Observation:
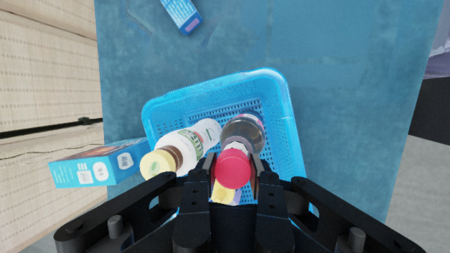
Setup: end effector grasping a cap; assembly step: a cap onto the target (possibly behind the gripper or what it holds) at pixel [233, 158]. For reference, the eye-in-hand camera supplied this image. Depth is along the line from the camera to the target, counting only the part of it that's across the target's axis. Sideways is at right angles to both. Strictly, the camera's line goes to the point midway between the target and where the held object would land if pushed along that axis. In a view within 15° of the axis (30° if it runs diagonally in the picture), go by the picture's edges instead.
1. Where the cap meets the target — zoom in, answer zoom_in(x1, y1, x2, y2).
zoom_in(180, 110, 280, 210)
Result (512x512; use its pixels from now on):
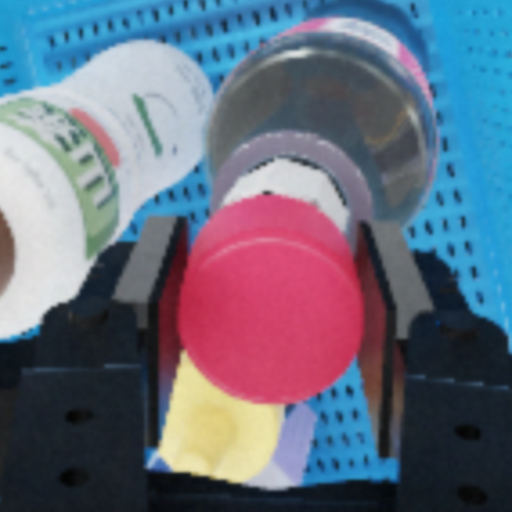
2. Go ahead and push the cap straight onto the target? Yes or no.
No. Swing the cap's back end 8° to the left and 4° further from the camera, pivoting on its leading end. Shift the cap 0.1 cm to the left and 0.3 cm nearer to the camera. Then guide it straight on.
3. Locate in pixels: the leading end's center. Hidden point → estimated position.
(270, 274)
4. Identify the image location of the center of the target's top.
(273, 247)
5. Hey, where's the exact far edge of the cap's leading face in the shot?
(239, 346)
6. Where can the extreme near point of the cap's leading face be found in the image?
(302, 200)
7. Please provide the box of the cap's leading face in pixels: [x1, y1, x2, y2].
[188, 194, 354, 352]
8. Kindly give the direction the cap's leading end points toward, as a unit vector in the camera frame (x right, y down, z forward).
[0.04, -0.17, 0.99]
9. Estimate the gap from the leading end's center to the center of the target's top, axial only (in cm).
0.4 cm
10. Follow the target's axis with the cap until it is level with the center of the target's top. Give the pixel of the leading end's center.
(274, 265)
